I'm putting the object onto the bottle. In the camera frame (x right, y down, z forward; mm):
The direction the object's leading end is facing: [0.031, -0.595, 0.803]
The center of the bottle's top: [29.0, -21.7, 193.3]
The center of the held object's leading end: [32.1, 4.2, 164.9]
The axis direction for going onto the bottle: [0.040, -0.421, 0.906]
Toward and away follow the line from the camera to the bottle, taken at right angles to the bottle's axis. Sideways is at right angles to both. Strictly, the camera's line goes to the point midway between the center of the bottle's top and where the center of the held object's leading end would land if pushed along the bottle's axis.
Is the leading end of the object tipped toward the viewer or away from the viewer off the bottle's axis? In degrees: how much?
toward, 11 degrees

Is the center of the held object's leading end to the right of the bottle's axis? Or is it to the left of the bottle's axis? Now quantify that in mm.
0 mm

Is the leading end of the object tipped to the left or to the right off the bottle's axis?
right

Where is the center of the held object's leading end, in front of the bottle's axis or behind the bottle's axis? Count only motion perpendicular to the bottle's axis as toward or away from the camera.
behind
